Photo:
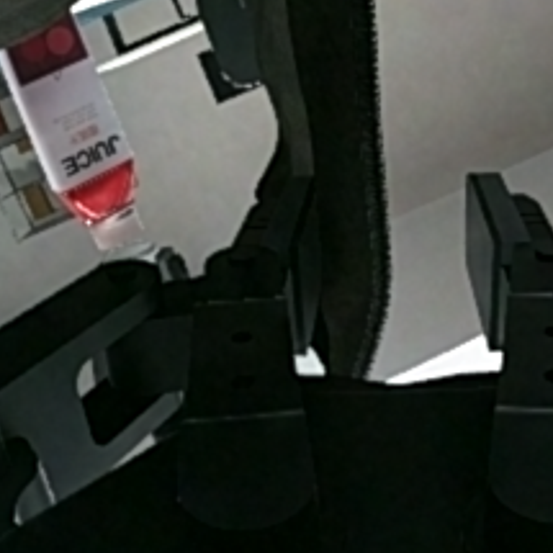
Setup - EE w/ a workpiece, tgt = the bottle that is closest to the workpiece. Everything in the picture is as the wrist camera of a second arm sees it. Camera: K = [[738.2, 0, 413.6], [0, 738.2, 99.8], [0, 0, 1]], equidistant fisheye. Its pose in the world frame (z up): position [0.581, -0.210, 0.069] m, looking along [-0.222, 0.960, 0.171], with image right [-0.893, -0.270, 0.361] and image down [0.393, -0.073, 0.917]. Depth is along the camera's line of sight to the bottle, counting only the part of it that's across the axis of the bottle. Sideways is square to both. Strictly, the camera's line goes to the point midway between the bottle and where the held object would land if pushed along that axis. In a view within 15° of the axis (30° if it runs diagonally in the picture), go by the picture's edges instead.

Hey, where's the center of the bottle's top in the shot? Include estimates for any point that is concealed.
(121, 238)
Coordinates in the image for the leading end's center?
(128, 250)
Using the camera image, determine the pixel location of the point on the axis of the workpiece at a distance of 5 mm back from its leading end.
(130, 256)
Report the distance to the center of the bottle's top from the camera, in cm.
52.8 cm
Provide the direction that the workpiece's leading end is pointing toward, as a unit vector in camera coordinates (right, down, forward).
[-0.24, -0.95, -0.17]
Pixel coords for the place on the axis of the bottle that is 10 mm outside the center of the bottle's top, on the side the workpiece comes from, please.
(127, 251)
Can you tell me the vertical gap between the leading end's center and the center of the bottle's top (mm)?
9.7
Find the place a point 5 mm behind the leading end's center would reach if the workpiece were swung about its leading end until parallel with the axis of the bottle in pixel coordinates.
(131, 256)
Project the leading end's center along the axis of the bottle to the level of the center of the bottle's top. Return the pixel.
(122, 237)
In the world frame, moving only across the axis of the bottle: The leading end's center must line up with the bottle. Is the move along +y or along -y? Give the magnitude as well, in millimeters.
Can't tell exactly from this view: somewhere between 16.0 mm -y and 11.0 mm +y. A closer look or another angle would help.
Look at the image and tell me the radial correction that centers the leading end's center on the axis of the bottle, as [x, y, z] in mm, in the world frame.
[0.2, -1.8, 0.0]
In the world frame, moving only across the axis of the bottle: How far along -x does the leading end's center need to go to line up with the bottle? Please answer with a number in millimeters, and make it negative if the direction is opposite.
-0.2
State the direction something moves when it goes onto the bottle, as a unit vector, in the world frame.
[0.00, 0.00, -1.00]
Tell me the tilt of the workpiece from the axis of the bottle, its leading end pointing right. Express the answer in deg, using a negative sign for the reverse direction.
6
